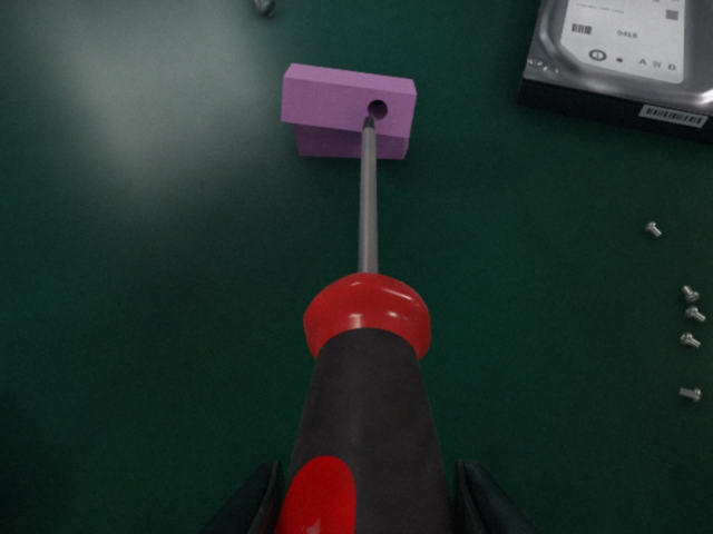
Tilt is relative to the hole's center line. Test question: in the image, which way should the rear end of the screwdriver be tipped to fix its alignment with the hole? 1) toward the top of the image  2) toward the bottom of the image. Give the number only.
1
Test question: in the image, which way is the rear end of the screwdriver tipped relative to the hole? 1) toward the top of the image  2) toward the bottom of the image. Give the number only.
2
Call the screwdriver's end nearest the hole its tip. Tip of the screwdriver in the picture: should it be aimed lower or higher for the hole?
lower
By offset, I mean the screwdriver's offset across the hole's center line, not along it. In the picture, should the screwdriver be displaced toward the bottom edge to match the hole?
Yes
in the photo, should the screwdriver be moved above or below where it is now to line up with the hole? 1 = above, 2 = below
2
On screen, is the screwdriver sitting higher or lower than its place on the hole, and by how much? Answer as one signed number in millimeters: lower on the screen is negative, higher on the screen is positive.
+2.7 mm
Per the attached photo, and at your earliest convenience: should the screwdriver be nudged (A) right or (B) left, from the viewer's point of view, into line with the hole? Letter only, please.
A
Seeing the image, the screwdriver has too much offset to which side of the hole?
The left
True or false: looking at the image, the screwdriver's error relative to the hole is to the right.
False
